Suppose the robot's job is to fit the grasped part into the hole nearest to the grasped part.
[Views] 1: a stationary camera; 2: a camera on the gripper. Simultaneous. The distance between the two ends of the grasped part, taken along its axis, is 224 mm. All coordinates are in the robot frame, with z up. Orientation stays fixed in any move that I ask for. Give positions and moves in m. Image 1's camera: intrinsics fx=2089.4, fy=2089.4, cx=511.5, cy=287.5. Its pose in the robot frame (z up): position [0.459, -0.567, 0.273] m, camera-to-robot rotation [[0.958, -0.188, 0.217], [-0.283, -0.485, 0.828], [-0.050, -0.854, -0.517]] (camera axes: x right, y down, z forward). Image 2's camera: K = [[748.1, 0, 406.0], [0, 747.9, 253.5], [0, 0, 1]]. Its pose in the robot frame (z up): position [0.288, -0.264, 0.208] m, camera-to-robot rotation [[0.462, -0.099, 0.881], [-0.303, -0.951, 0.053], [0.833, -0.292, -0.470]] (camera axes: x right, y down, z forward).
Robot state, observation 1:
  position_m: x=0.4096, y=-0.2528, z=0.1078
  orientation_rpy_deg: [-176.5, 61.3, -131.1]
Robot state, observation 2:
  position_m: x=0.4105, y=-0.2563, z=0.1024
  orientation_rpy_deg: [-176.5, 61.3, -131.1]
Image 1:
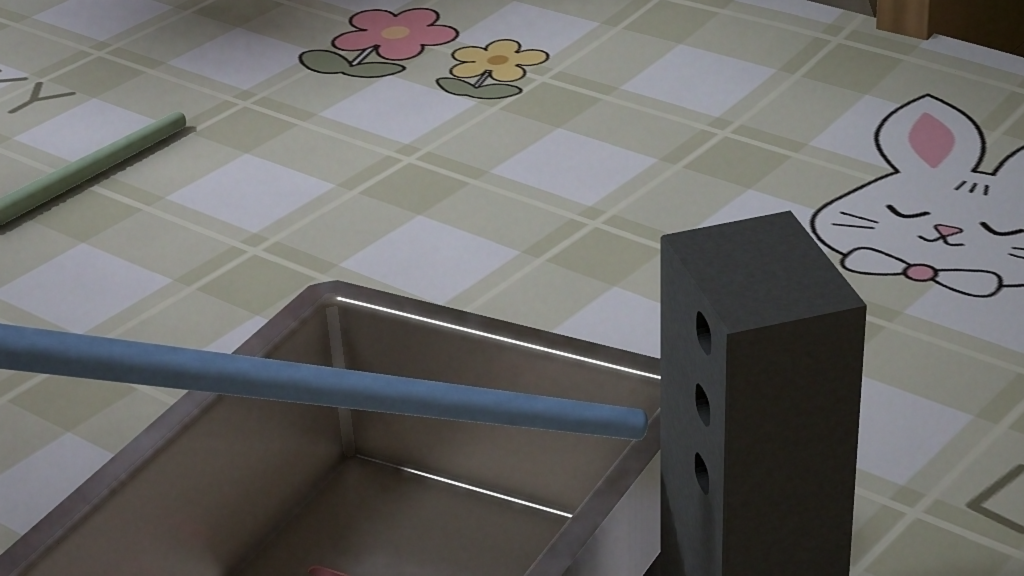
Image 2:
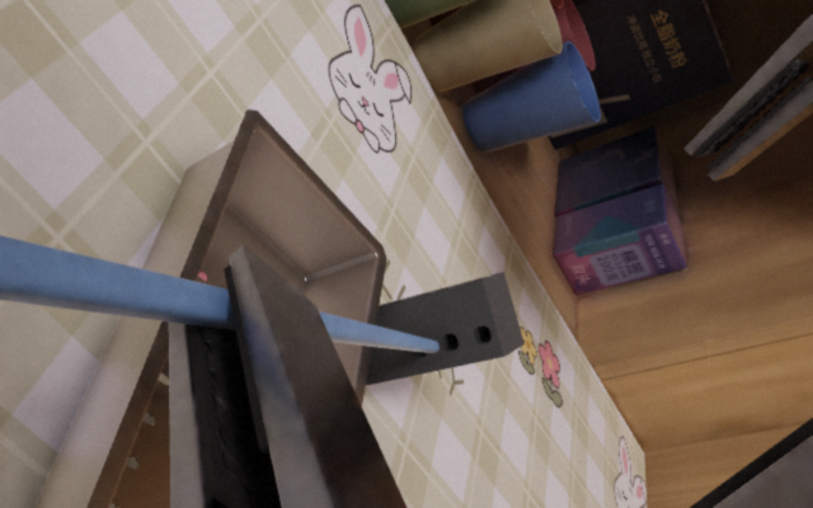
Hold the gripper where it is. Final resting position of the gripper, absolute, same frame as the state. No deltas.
x=0.4105, y=-0.2563, z=0.1024
